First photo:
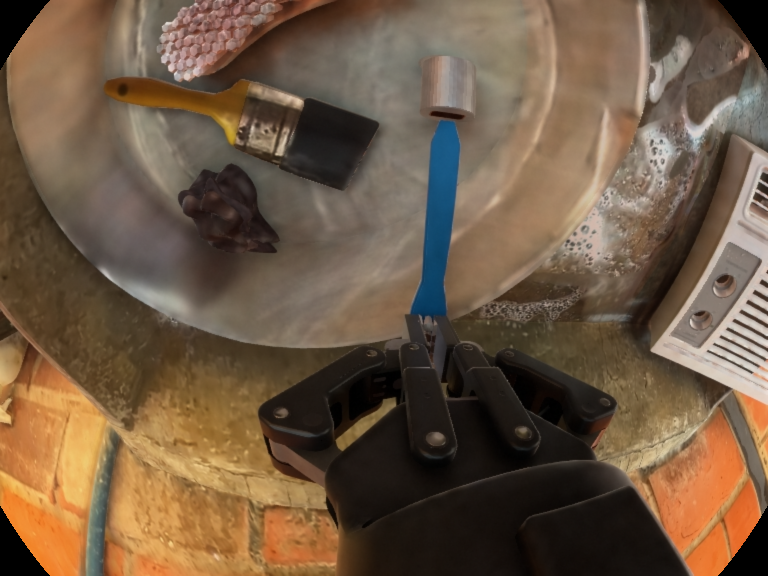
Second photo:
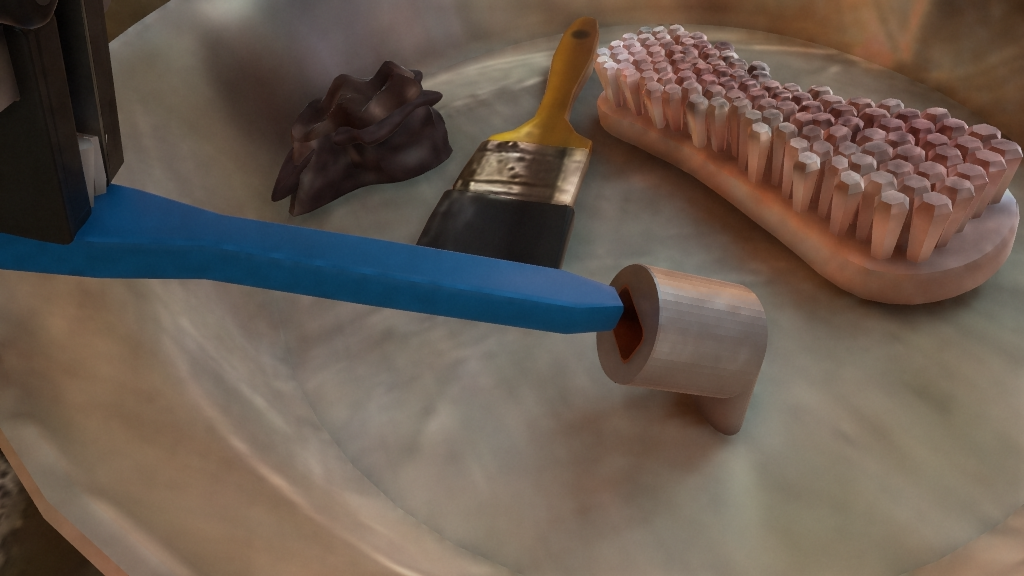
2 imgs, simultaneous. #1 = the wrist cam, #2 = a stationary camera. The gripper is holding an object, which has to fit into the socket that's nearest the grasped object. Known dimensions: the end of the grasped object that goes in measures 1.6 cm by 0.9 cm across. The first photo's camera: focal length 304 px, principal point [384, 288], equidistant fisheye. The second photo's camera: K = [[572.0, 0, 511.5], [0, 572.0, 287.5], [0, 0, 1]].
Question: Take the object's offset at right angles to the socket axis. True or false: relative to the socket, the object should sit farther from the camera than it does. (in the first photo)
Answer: True
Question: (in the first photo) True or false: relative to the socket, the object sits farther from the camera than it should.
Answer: False
